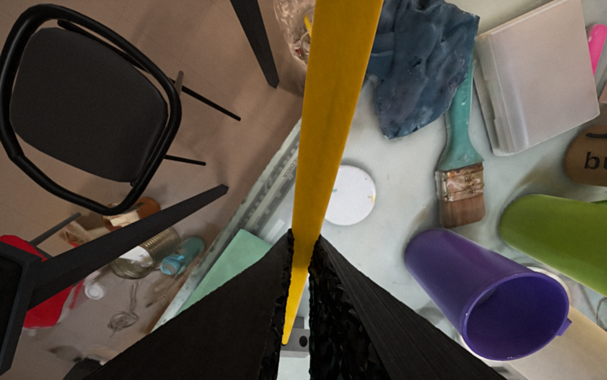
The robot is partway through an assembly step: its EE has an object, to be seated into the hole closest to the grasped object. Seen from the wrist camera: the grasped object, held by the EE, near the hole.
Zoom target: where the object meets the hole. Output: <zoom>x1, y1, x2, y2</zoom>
<zoom>230, 280, 330, 380</zoom>
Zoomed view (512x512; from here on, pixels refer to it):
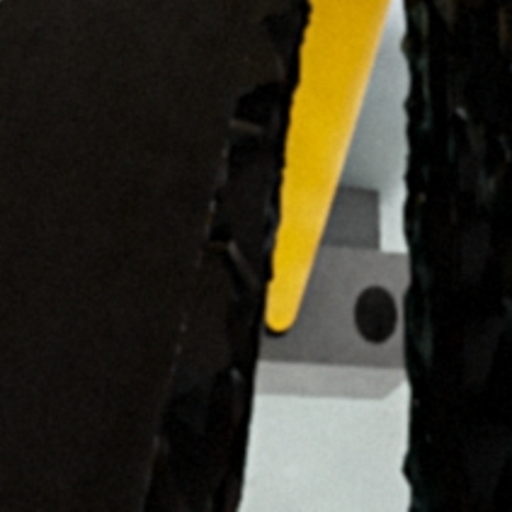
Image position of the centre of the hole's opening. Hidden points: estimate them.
(274, 307)
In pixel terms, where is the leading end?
(280, 309)
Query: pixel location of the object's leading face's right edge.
(296, 310)
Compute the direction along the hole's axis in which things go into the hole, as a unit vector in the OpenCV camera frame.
[-0.20, 0.75, 0.63]
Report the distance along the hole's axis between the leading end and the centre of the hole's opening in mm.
Hard to tell when looking along the axis: probably 0 to 26 mm. A look from the side would settle it.
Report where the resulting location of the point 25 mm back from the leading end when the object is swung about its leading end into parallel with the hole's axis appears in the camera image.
(300, 277)
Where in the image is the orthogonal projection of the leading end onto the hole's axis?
(283, 293)
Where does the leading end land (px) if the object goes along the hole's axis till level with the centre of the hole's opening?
(272, 323)
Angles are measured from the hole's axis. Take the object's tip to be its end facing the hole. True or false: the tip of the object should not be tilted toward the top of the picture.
False
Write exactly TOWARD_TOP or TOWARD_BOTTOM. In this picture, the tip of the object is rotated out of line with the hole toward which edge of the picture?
TOWARD_BOTTOM
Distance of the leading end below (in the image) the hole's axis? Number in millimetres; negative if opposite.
+2.6
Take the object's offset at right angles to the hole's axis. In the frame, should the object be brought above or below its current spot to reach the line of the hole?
Above
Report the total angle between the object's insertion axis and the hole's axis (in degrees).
5°
